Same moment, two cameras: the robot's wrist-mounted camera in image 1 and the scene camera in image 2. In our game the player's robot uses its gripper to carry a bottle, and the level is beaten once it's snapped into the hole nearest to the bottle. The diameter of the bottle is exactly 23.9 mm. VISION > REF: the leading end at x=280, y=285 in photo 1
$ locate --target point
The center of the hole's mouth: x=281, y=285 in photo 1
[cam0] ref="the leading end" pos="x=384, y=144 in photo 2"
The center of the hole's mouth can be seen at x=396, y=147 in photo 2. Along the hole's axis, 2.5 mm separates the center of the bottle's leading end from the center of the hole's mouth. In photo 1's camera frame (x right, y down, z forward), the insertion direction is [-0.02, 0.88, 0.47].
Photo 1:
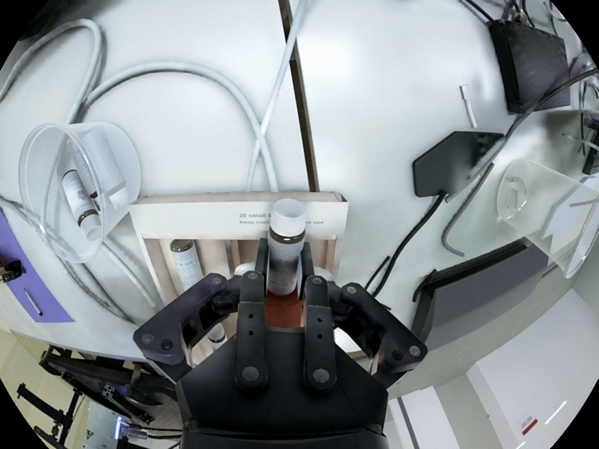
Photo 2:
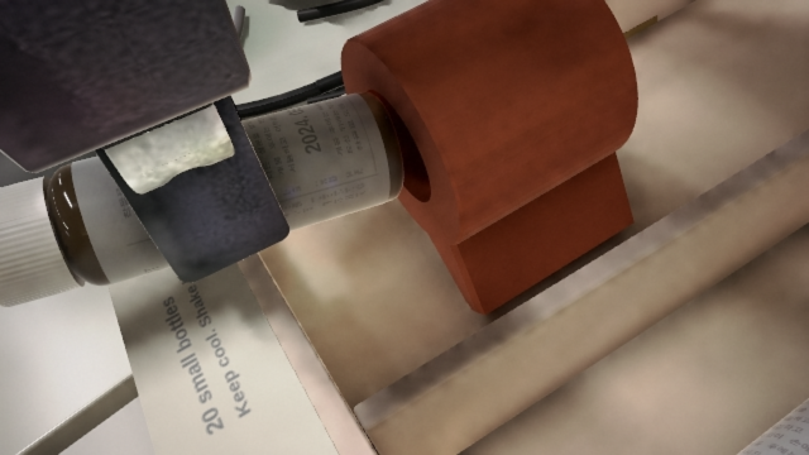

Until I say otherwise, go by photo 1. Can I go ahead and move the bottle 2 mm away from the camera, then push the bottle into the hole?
No. Swing the bottle's back end 5° left and 11° away from the camera, pivoting on its leading end. Then make that move, and push it straight in.

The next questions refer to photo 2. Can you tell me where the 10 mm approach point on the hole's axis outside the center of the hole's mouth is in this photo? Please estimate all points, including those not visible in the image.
x=357, y=168

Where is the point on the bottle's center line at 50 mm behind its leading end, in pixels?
x=144, y=210

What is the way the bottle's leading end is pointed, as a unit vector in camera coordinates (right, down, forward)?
[0.91, -0.29, 0.29]

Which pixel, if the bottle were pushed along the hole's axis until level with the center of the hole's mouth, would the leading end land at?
x=394, y=139

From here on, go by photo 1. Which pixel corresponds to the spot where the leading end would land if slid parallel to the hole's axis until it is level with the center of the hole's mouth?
x=280, y=287

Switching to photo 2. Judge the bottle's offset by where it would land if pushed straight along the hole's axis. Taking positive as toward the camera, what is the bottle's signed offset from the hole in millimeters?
+2 mm

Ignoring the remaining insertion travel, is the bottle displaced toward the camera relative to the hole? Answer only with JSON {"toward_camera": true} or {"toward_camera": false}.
{"toward_camera": true}

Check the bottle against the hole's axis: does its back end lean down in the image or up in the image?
up

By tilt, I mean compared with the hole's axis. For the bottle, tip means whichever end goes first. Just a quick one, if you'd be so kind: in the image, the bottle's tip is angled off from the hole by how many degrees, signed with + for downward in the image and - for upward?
+12°
